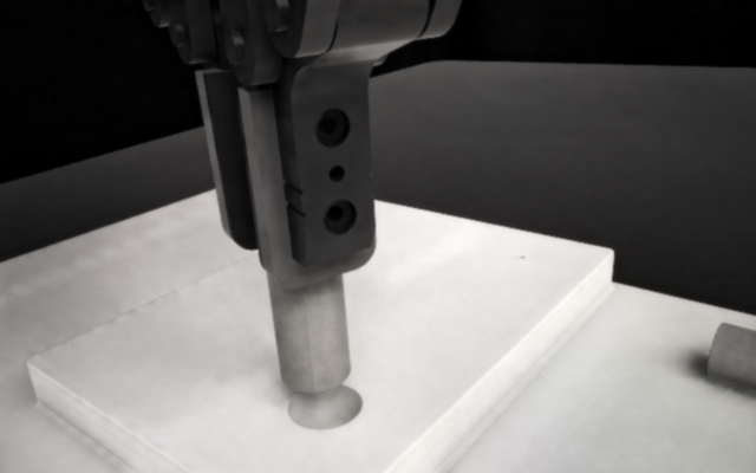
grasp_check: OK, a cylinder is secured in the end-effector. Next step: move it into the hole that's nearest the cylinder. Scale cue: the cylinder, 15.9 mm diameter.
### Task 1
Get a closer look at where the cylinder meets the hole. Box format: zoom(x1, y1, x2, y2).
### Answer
zoom(230, 260, 440, 470)
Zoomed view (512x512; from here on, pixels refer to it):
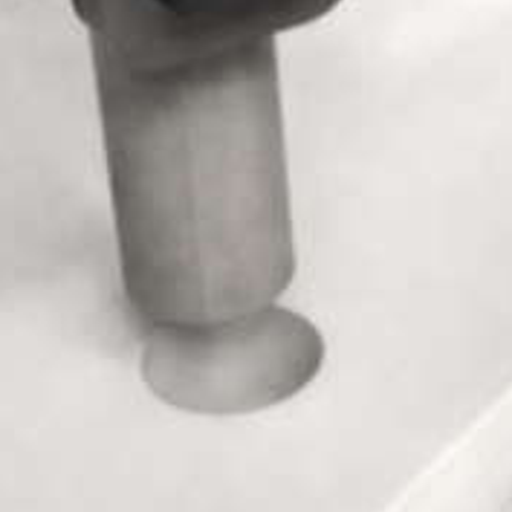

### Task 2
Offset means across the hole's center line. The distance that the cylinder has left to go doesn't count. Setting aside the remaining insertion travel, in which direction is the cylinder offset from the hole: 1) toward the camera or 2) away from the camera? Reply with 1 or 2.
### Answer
2

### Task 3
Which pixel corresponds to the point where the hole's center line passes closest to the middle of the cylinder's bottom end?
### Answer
(226, 295)

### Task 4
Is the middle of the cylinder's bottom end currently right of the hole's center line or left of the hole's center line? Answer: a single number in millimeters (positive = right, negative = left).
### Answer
-1.3

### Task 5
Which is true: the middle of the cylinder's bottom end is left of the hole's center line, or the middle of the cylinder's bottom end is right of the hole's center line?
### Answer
Left

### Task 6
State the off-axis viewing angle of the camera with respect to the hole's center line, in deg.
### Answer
54 deg

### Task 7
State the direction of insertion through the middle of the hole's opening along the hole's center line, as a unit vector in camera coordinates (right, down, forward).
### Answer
[0.05, 0.93, 0.38]

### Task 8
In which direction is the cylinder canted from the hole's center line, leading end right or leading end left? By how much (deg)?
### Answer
0 deg

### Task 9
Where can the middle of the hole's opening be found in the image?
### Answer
(232, 354)

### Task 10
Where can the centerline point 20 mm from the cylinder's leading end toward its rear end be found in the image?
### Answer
(188, 86)

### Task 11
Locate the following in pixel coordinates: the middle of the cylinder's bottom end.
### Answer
(210, 275)

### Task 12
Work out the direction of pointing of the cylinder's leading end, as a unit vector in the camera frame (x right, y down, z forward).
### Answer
[0.06, 0.92, 0.39]

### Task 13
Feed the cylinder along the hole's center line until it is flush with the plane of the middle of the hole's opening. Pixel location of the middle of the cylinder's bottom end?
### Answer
(216, 333)
